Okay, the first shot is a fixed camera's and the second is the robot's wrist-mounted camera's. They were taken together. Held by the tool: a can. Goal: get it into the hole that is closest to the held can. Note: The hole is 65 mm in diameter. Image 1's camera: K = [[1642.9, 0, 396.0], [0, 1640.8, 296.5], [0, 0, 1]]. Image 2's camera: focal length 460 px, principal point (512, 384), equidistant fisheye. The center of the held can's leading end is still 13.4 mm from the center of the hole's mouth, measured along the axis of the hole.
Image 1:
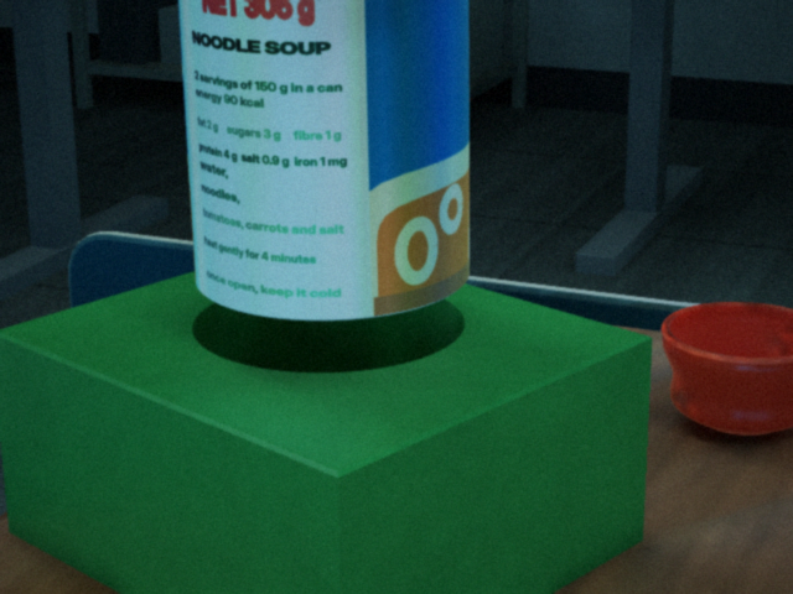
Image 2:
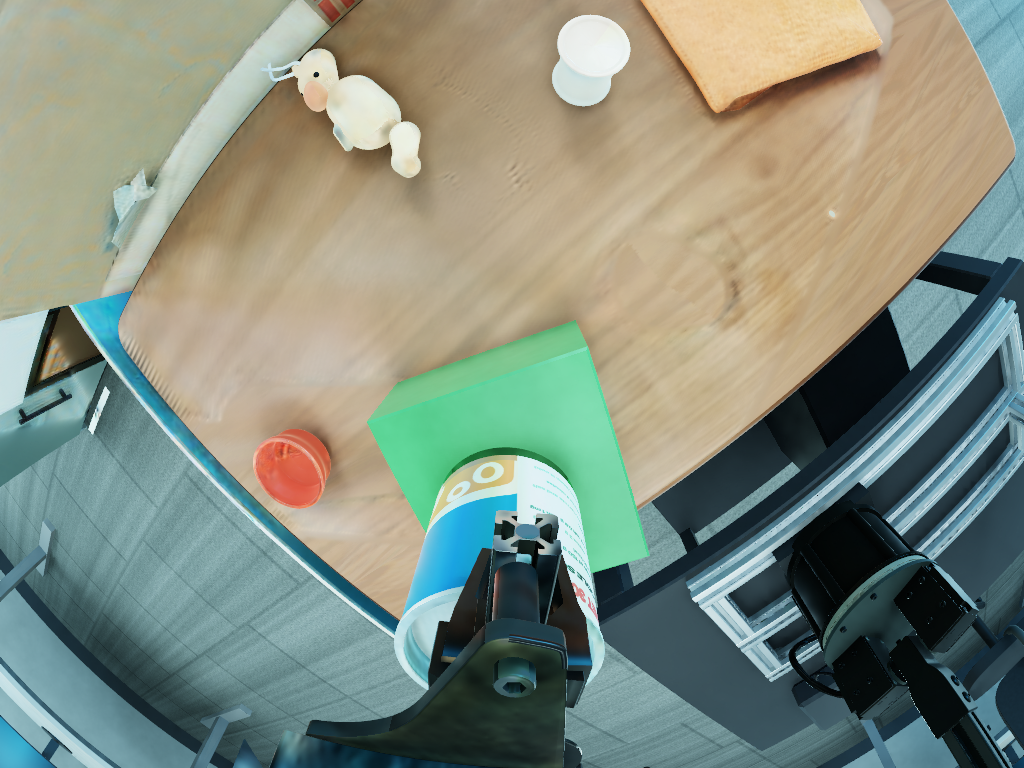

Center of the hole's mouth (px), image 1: (328, 322)
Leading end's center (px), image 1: (332, 274)
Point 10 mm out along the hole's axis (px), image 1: (328, 282)
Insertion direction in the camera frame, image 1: [0.01, 0.94, 0.33]
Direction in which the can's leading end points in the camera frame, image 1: [0.02, 0.94, 0.33]
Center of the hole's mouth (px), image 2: (507, 507)
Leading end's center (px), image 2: (507, 517)
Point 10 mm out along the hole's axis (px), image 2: (506, 520)
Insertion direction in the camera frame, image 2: [0.04, -0.33, 0.94]
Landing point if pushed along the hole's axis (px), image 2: (508, 500)
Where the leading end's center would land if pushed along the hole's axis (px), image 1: (333, 328)
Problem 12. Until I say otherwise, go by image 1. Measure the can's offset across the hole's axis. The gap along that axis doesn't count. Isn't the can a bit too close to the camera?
Yes
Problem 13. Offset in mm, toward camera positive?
4 mm
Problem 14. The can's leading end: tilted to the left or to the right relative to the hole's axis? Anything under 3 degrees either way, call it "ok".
ok
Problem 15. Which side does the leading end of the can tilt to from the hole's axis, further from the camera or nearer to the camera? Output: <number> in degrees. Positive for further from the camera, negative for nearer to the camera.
0
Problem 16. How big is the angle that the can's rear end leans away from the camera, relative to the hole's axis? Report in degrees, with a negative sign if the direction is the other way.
0
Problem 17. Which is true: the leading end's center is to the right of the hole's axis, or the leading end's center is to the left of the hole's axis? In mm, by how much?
1 mm right
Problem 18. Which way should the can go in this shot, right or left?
It should go left.
